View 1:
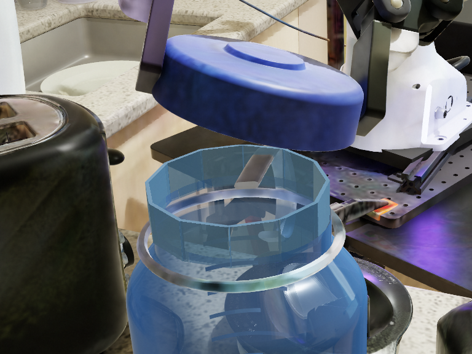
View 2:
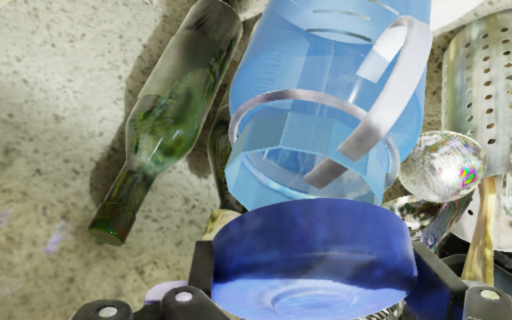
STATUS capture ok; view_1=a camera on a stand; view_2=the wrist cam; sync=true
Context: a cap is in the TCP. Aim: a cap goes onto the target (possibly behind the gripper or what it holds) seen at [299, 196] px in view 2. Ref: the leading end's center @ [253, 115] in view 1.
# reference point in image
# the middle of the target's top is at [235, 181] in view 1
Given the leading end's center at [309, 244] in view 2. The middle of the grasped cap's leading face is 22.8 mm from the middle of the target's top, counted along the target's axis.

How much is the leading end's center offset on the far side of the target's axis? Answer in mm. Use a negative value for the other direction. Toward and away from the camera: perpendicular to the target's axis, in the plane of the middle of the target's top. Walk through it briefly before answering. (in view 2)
View 2: leading end at [309, 244], target at [299, 196]
View 1: leading end at [253, 115], target at [235, 181]
Let g be the gap along the axis, d the offset away from view 2's camera, and s the offset to the right in view 2
s ≈ 8.1 mm
In view 2 it looks 17.1 mm out along the axis: 0.86 g + 0.5 d - 0.01 s = 17.1
In view 1 it looks 23.1 mm out along the axis: 0.9 g - 0.44 d + 0.04 s = 23.1
Solving: g = 22.9 mm, d = -5.0 mm
Answer: -5.0

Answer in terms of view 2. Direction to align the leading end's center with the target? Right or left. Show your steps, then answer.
Leading end at [309, 244], target at [299, 196]
Gap along the axis ≈ 22.8 mm
Pushed straight on, it lands at [319, 194]
Its miss has a component of 19.7 px right
Scale that way ≈ 2.43 px/mm
Offset = 19.7 / 2.43 = 8.1 mm
Answer: left

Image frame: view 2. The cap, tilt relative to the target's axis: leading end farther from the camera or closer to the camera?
farther

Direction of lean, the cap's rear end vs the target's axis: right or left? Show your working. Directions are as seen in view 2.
Leading end at [309, 244]
20 mm back along its center line: [314, 297]
If it were straight, that would be at [298, 296]
The difference has a component of 16.0 px right
At about 2.89 px/mm, that's 16.0 / 2.89 = 5.5 mm
Its rear end leans asin(5.5 / 20) = 16° that way, so its leading end points left
Answer: right
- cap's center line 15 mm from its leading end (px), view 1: [263, 75]
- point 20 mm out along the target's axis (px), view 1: [232, 130]
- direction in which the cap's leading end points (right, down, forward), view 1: [-0.22, 0.91, 0.36]
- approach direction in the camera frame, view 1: [0.05, 0.90, 0.44]
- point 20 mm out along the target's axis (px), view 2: [289, 238]
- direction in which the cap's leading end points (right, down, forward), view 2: [-0.02, -0.80, 0.60]
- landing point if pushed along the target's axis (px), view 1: [255, 173]

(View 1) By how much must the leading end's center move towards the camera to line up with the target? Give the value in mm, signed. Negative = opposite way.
5.9

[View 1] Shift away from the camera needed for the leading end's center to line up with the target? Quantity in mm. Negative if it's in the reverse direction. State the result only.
-5.9
